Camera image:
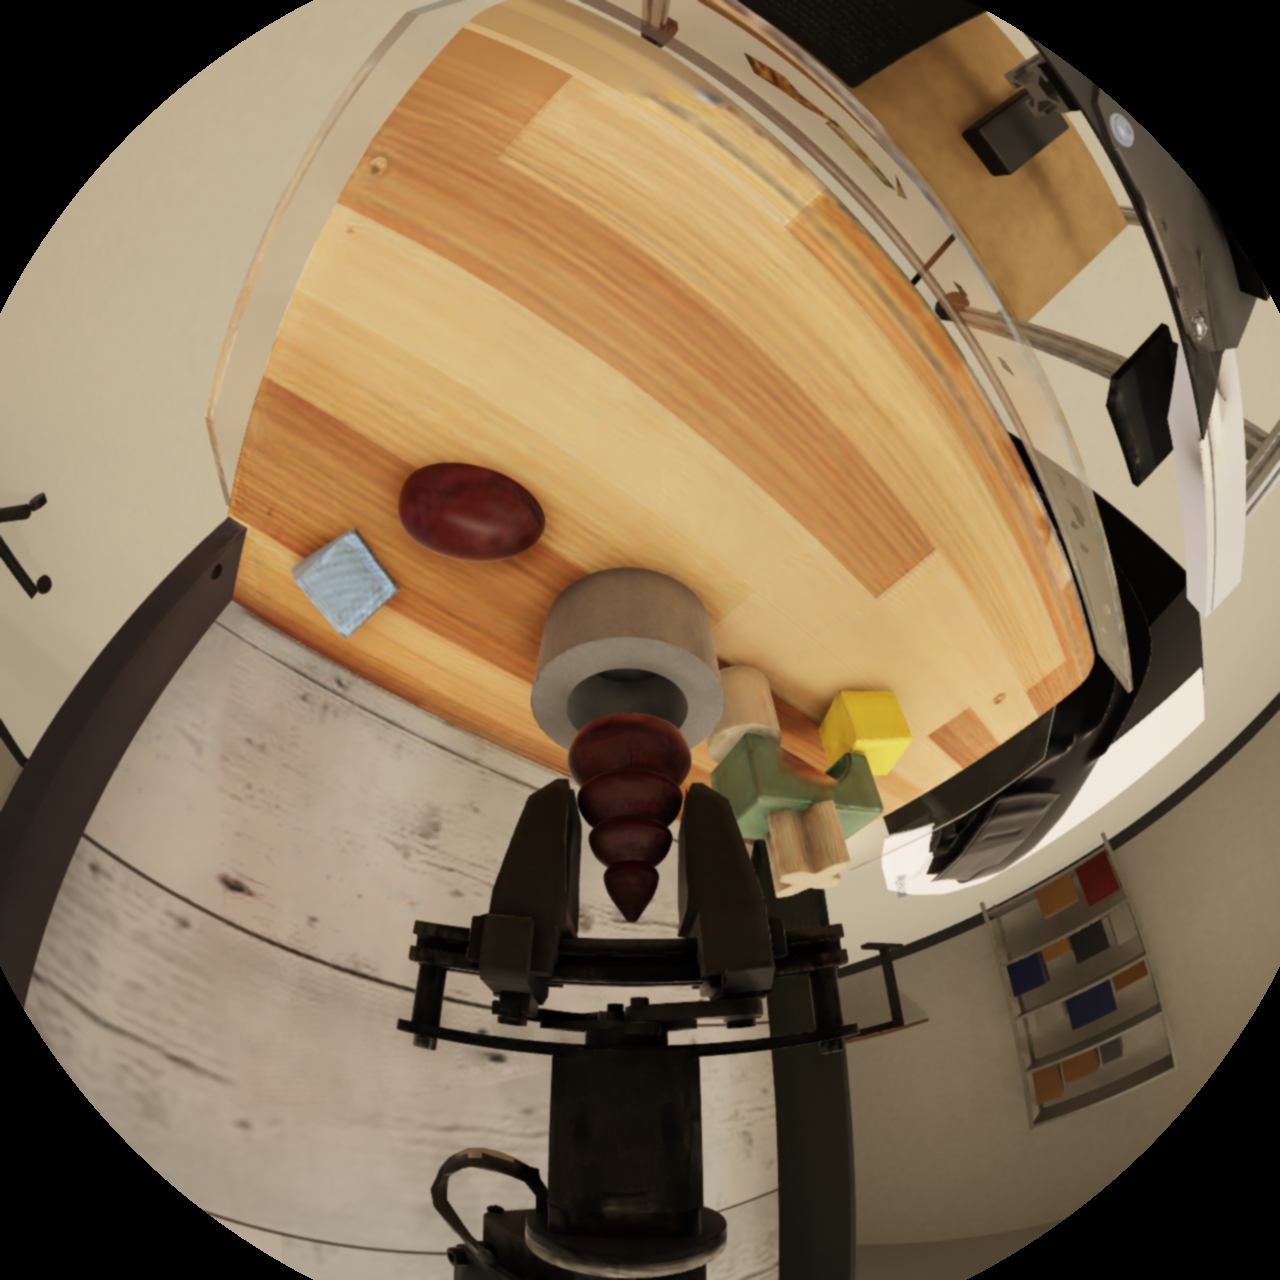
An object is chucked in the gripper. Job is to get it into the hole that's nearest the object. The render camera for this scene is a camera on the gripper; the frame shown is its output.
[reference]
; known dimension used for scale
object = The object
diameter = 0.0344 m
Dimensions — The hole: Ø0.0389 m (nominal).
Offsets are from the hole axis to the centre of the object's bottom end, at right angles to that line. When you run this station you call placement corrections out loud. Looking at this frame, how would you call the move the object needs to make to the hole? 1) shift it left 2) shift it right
1

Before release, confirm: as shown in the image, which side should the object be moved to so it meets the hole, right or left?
Left

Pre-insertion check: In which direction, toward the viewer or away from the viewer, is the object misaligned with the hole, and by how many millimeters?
Toward the viewer, 7.3 mm

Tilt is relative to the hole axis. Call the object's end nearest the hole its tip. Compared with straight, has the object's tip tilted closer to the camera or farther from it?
Closer to the camera.
